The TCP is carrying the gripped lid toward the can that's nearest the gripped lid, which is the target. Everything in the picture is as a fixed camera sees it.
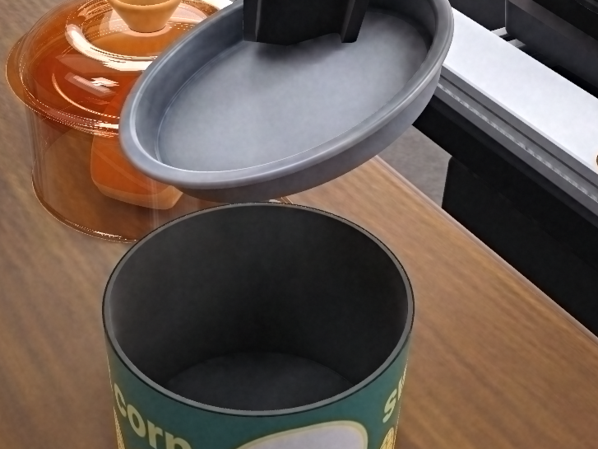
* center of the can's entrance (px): (260, 295)
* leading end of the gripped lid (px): (295, 98)
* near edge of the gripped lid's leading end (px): (297, 194)
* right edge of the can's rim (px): (408, 299)
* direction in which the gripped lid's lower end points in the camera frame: [0.33, 0.72, 0.60]
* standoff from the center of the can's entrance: 40.8 mm
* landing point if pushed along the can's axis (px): (288, 258)
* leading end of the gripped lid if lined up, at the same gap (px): (263, 131)
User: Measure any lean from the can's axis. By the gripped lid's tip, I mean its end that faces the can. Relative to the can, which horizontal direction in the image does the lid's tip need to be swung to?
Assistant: Left
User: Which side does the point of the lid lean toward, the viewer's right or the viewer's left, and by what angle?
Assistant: The viewer's right, 22.6°
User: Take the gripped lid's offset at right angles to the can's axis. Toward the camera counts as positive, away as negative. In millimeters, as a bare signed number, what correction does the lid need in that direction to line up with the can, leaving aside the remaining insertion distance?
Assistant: 12.3
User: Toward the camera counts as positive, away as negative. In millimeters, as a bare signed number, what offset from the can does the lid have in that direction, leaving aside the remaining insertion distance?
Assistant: -12.3
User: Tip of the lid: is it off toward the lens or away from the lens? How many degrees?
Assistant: Away from the lens, 2.5°
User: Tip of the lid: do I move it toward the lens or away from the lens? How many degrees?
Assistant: Toward the lens, 2.5°
